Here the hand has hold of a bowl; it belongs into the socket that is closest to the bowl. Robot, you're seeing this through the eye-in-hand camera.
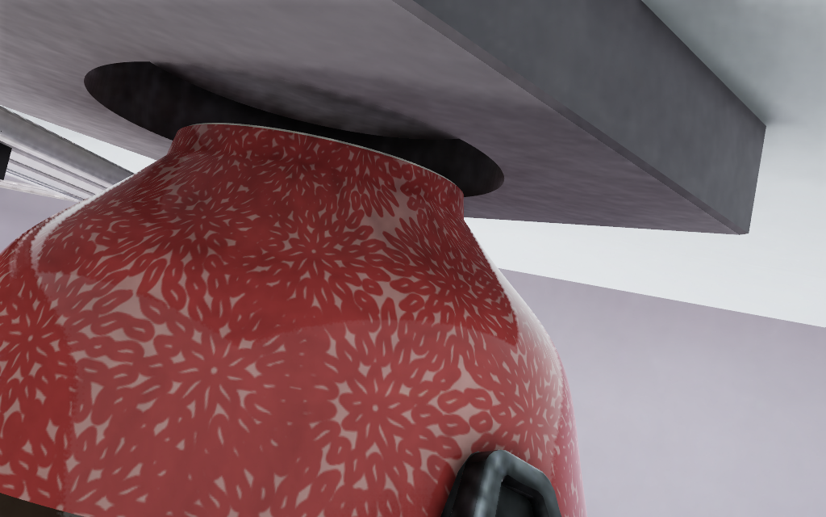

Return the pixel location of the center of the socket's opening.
[299, 142]
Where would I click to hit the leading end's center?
[322, 166]
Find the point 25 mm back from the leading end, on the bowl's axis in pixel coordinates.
[294, 301]
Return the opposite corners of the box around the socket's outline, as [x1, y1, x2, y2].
[83, 61, 503, 197]
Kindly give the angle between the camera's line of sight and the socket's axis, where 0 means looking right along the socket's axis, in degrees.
78
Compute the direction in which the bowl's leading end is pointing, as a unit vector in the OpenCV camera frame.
[0.19, -0.98, 0.10]
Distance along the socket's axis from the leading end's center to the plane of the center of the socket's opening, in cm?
0.2 cm
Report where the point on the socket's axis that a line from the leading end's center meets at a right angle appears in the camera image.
[296, 155]
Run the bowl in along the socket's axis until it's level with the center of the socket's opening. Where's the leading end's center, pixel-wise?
[325, 153]
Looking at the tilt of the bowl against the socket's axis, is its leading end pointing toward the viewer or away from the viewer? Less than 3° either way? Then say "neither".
neither
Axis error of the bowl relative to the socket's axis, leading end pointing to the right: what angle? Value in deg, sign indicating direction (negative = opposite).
-1
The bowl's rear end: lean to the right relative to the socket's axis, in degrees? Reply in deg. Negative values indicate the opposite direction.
1
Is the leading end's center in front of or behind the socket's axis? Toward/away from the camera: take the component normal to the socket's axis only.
behind
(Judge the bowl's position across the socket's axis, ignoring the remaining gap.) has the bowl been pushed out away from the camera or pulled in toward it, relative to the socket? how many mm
pushed out away from the camera, 5 mm
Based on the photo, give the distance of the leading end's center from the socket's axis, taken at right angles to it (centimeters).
0.7
